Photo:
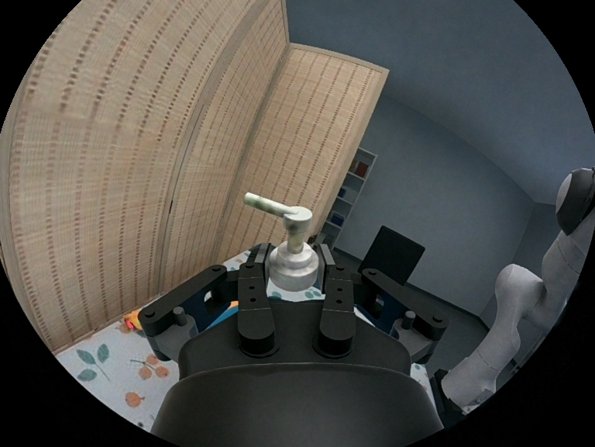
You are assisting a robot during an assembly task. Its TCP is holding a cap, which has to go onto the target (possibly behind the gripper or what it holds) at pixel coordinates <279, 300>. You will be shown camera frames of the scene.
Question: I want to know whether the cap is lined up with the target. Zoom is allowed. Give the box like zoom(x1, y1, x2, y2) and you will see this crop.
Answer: zoom(230, 210, 340, 320)
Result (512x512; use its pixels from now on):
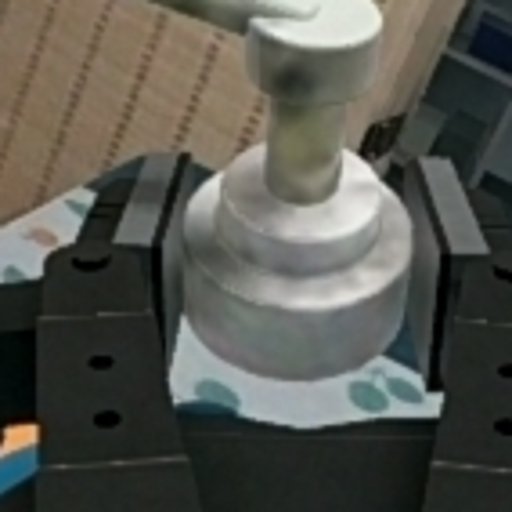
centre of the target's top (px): [227, 422]
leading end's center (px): [292, 299]
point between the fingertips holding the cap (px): [297, 224]
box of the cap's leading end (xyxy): [181, 226, 403, 384]
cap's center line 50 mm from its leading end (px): [314, 31]
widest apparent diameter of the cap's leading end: 222 px
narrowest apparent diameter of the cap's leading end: 158 px
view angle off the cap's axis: 44.8°
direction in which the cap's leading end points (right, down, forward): [-0.07, 0.85, 0.52]

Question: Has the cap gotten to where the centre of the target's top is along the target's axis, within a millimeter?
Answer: no
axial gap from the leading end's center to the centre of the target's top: 29.0 mm
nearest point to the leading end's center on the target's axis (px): [292, 292]
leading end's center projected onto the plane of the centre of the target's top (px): [228, 430]

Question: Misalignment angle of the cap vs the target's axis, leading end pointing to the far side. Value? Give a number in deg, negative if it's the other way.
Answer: 20.7

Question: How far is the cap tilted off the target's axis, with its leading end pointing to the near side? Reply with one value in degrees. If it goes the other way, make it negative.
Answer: -20.7

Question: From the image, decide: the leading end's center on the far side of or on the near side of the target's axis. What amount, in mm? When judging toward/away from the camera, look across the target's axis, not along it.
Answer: near side, 2.4 mm

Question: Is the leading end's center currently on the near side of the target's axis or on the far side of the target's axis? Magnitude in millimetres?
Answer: near side, 2.4 mm

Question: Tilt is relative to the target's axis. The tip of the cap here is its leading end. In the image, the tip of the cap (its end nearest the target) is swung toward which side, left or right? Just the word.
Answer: right

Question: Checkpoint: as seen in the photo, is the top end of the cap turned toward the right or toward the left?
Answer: left

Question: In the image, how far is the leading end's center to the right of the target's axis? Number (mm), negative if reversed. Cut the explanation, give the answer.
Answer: 0.7
